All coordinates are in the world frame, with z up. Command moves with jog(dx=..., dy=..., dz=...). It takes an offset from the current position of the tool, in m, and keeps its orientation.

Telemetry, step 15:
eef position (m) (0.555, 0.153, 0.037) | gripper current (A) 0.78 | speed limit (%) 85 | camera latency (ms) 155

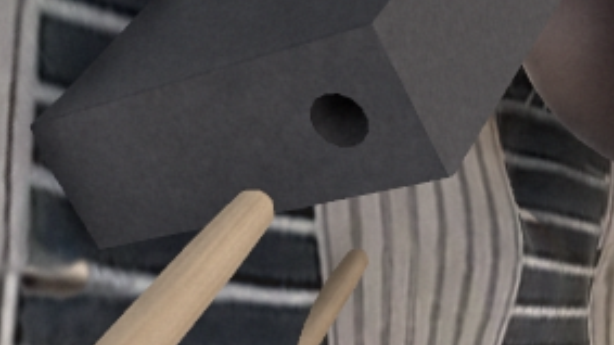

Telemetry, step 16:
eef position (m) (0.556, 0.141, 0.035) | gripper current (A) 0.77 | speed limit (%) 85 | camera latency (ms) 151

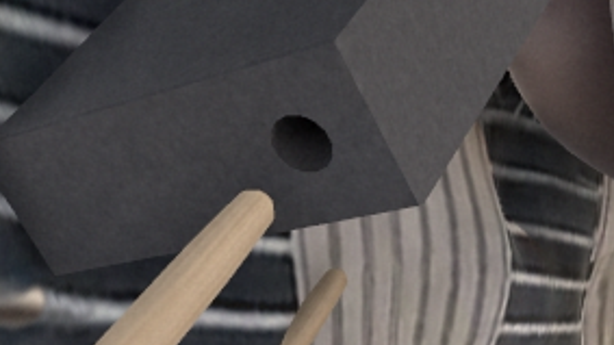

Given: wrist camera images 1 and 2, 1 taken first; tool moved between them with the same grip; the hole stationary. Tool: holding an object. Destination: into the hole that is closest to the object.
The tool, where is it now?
(0.556, 0.141, 0.035)

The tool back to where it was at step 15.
jog(dx=-0.001, dy=0.012, dz=0.002)
